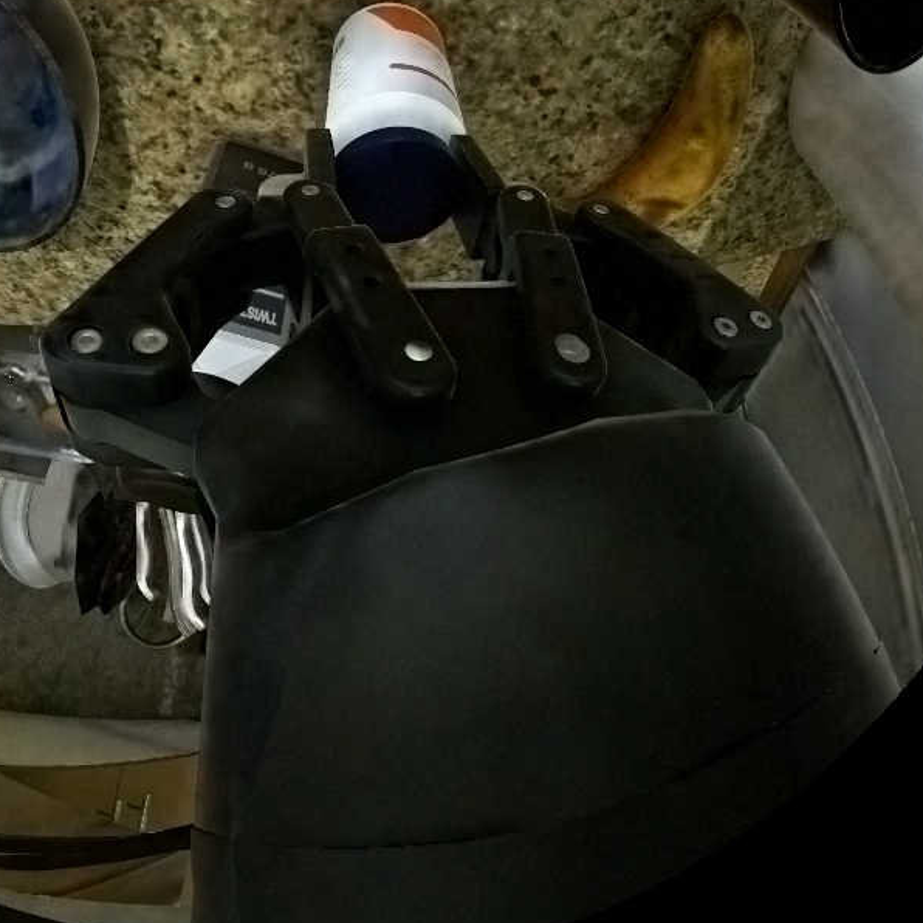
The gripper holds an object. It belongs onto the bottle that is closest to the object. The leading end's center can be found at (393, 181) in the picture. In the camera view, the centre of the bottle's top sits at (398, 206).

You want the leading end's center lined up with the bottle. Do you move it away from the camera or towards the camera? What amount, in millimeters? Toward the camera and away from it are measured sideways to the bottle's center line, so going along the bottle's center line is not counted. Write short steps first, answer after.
Leading end at (393, 181), bottle at (398, 206)
Gap along the axis ≈ 3.6 mm
Pushed straight on, it lands at (392, 173)
Its miss has a component of 32.9 px towards the camera
Scale that way ≈ 2.51 px/mm
Offset = 32.9 / 2.51 = 13.1 mm
So: 13.1 mm away

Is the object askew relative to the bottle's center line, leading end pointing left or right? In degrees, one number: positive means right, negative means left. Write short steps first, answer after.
Leading end at (393, 181)
10 mm back along its center line: (397, 205)
If it were straight, that would be at (394, 205)
The difference has a component of 3.5 px right
At about 3.65 px/mm, that's 3.5 / 3.65 = 1.0 mm
Its back end leans asin(1.0 / 10) = 6° that way, so its leading end points left
So: -6

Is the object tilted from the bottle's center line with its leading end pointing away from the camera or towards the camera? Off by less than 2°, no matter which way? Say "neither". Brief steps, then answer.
Leading end at (393, 181)
10 mm back along its center line: (397, 205)
If it were straight, that would be at (394, 205)
The difference has a component of 0.2 px towards the camera
At about 2.68 px/mm, that's 0.2 / 2.68 = 0.1 mm
Its back end leans asin(0.1 / 10) = 1° that way, so its leading end points away from the camera
So: neither

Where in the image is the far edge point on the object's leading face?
(395, 229)

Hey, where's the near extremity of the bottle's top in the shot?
(396, 163)

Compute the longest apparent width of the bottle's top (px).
107

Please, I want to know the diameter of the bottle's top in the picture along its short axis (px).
79

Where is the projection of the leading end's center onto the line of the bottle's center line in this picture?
(399, 214)
